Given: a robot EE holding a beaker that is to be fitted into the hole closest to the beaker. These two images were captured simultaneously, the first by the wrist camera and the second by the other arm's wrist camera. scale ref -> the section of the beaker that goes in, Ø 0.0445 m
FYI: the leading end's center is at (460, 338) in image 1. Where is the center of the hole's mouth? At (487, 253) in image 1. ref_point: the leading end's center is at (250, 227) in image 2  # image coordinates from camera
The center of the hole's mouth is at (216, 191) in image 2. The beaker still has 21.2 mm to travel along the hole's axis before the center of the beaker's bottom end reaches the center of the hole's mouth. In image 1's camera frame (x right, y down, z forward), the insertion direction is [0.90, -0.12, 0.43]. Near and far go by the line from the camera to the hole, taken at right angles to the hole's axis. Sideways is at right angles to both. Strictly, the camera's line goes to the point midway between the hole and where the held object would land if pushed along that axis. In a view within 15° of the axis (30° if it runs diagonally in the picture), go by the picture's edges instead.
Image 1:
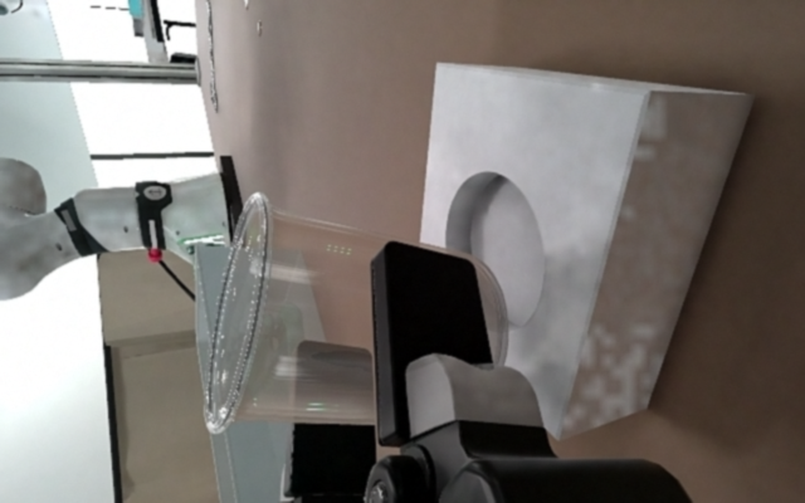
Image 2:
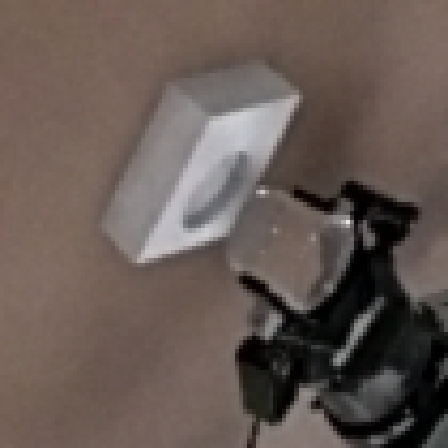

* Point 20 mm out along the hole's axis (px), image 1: (430, 261)
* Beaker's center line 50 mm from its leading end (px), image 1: (270, 313)
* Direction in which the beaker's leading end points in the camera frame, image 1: [0.88, 0.19, 0.44]
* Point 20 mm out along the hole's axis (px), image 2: (238, 212)
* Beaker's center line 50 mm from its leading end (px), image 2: (311, 258)
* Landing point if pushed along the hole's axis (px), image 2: (227, 204)
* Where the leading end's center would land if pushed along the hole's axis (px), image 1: (523, 323)
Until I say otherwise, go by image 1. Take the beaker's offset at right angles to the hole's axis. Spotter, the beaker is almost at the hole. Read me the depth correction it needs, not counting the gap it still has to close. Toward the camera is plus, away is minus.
-10 mm
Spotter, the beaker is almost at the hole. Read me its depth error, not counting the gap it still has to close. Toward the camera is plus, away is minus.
+10 mm
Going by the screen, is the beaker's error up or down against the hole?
The error is down on the screen.
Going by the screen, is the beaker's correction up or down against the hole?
The correction is up on the screen.
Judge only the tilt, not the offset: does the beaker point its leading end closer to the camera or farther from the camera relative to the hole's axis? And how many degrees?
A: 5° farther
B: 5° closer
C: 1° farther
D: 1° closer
A
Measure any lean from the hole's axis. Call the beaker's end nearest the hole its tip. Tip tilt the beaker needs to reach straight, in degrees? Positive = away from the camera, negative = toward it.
-5°
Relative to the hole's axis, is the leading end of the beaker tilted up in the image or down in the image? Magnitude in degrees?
Down, 17°
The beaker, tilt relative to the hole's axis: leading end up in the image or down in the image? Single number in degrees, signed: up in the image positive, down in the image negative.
-17
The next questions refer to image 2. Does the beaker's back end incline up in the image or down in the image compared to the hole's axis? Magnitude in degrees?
Up, 11°
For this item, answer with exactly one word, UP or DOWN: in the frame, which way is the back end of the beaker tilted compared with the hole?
UP
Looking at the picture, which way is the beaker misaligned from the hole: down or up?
Down
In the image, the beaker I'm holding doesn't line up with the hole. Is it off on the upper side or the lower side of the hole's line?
lower
